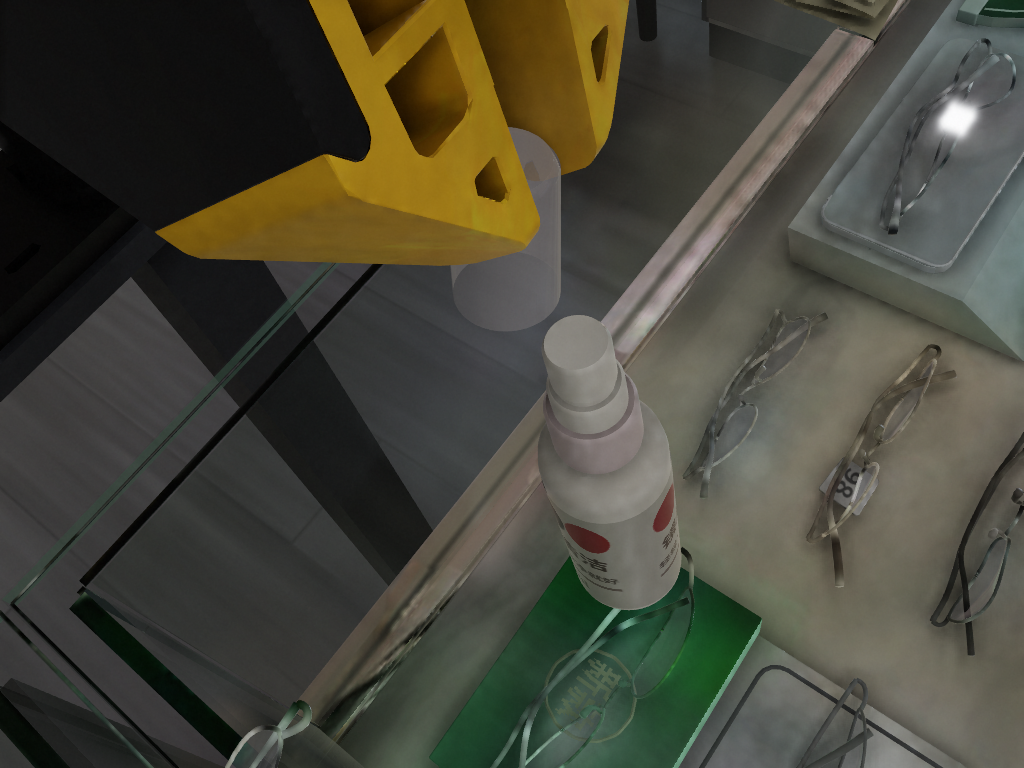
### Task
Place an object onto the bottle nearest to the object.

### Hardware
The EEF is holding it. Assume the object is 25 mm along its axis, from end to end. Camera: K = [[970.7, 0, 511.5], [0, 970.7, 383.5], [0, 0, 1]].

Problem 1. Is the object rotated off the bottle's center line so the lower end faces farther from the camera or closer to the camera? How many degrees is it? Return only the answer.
closer, 4 degrees

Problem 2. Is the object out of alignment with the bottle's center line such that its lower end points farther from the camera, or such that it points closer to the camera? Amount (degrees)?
closer, 4 degrees

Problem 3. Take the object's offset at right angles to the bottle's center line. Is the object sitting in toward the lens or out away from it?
in

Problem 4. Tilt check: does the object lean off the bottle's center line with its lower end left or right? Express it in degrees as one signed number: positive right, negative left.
-9

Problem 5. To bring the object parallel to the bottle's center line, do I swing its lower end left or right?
right

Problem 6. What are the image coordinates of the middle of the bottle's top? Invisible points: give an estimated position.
x=576, y=341

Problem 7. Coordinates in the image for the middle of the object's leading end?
x=506, y=290

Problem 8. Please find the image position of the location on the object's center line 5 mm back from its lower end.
x=505, y=267

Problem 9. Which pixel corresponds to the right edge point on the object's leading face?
x=559, y=282

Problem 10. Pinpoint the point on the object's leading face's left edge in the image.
x=453, y=297

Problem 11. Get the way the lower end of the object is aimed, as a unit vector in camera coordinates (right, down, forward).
[0.03, 0.60, 0.80]

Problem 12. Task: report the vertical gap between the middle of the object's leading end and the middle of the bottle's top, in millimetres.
26 mm

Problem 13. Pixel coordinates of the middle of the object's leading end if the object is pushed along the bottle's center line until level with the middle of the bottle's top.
x=533, y=377

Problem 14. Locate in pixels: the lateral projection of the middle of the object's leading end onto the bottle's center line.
x=556, y=249
